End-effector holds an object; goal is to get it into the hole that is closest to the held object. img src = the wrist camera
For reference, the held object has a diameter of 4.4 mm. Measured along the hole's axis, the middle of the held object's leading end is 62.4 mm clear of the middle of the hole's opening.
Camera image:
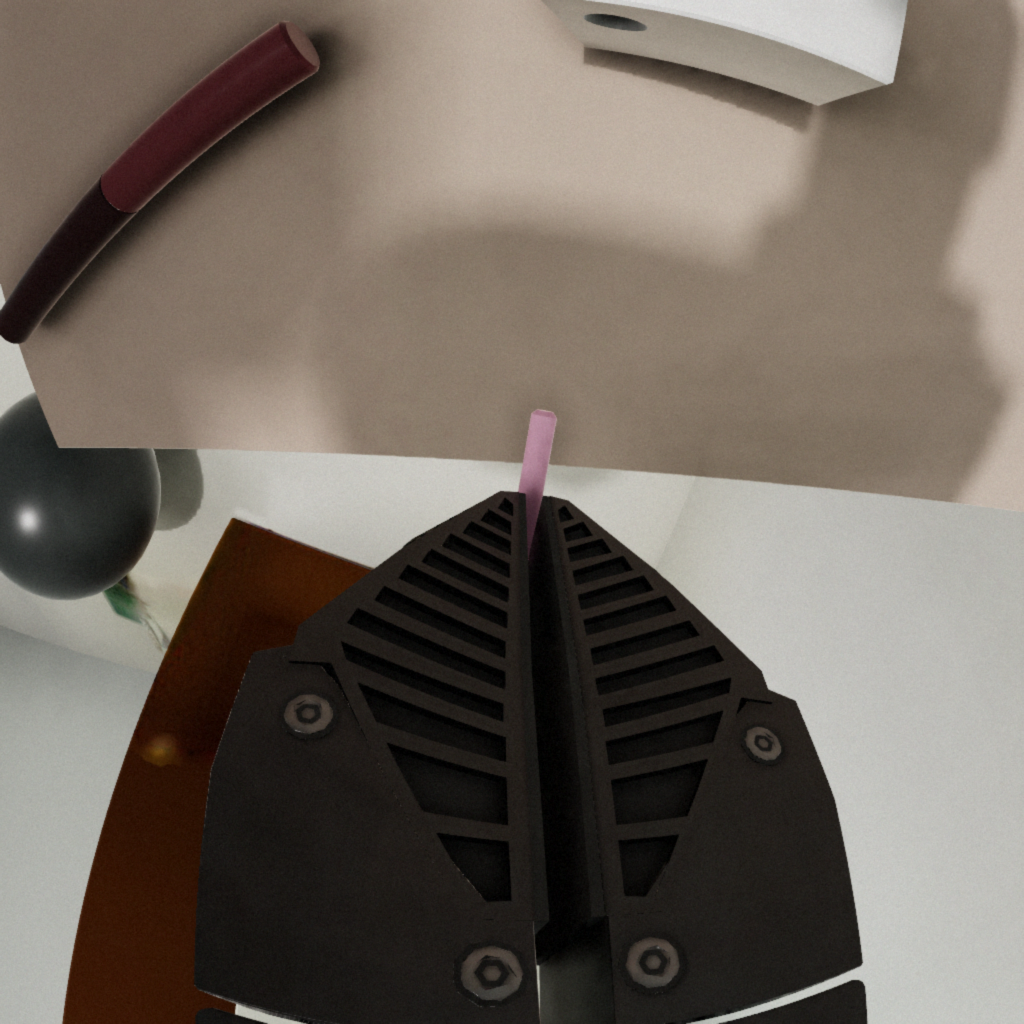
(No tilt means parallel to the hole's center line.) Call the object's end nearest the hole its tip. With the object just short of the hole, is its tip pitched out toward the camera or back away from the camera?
Back away from the camera

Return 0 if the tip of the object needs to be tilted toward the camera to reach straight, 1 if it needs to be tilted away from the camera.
0

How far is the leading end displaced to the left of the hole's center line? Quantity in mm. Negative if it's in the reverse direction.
+0.4
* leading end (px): [544, 410]
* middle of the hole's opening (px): [615, 22]
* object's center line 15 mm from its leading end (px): [530, 495]
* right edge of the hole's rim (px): [647, 28]
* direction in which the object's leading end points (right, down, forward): [0.16, -0.95, -0.27]
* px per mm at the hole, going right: 7.8
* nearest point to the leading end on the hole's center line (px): [547, 412]
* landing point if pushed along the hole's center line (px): [612, 22]
